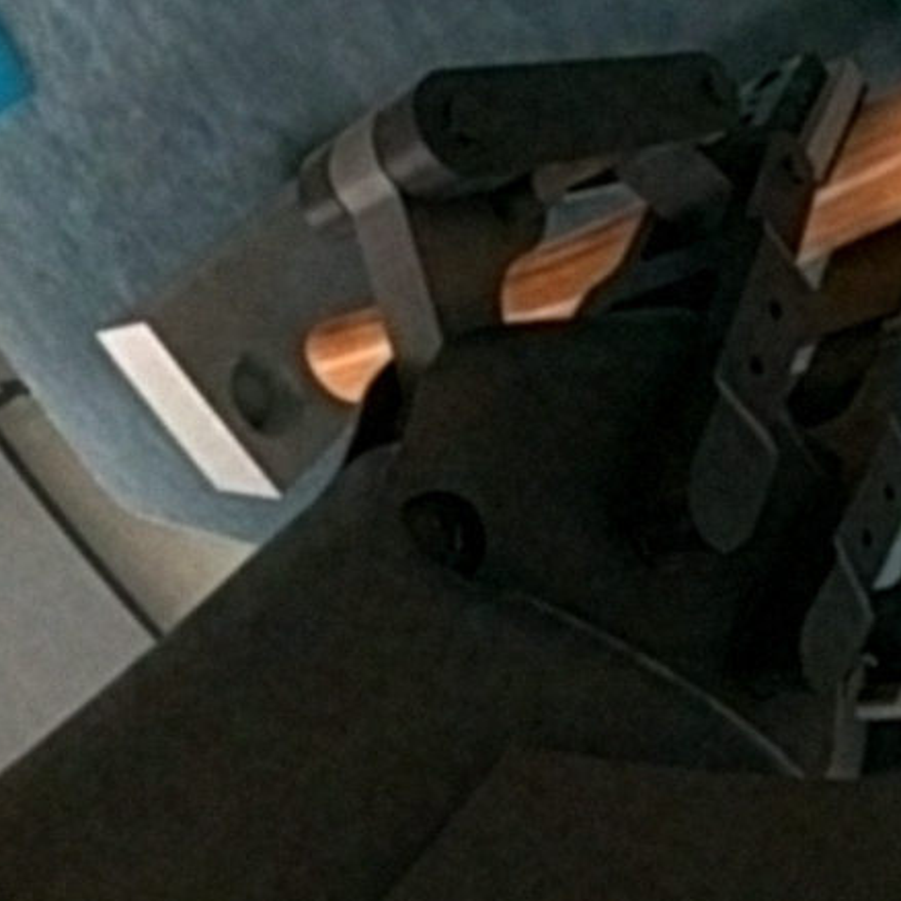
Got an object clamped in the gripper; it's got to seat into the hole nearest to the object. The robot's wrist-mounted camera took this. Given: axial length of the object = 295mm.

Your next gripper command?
Tilt the object's back end 5° down in the image, pivoting on its leading end. Move the object 8.7 mm down in the image and 10.8 mm towards the camera. Then guide it straight in.
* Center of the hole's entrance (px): (266, 393)
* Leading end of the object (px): (338, 362)
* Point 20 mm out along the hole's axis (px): (295, 392)
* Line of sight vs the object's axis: 32°
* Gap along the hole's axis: 30.4 mm
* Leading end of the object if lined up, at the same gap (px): (311, 391)
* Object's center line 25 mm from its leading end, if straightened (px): (382, 356)
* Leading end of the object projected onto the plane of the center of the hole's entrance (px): (291, 367)
